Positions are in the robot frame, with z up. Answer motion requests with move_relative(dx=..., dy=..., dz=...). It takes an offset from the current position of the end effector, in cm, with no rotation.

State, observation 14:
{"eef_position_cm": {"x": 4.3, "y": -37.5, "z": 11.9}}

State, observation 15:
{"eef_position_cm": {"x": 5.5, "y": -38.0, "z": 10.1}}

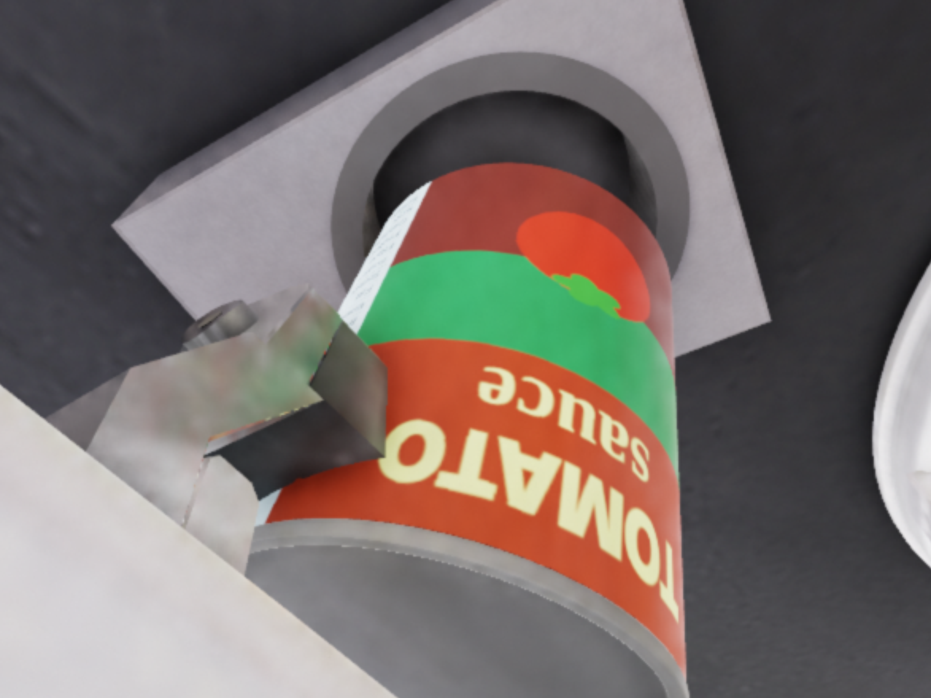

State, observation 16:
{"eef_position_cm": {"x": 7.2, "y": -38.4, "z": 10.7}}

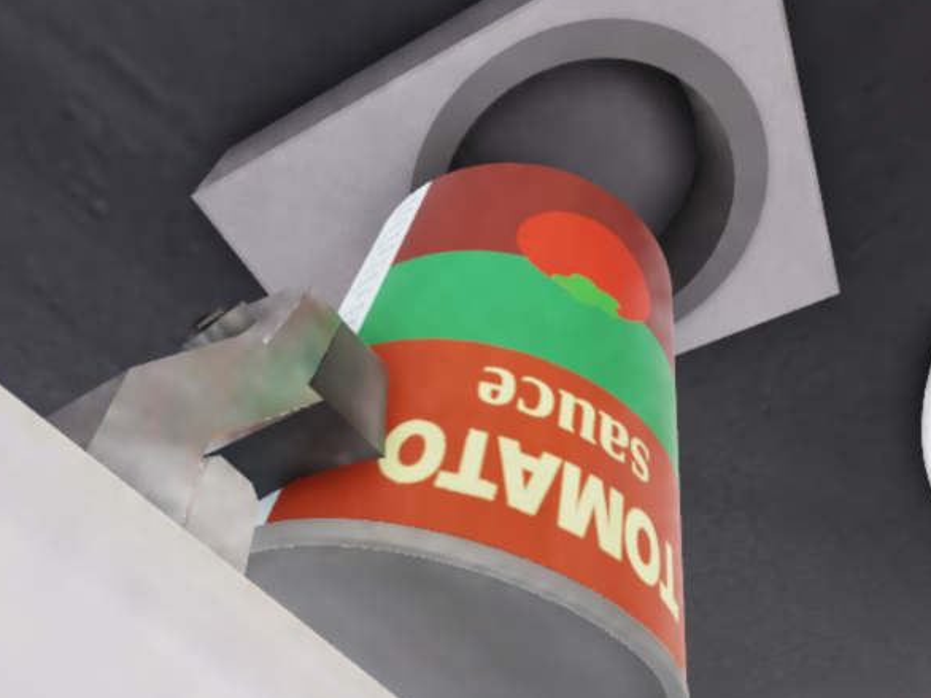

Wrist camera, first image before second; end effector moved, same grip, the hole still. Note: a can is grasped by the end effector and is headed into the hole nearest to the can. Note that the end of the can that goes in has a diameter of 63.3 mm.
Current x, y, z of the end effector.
{"x": 7.2, "y": -38.4, "z": 10.7}
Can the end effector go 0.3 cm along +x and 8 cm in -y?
move_relative(dx=0.3, dy=-8.0, dz=0.0)
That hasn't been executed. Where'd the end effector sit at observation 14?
{"x": 4.3, "y": -37.5, "z": 11.9}
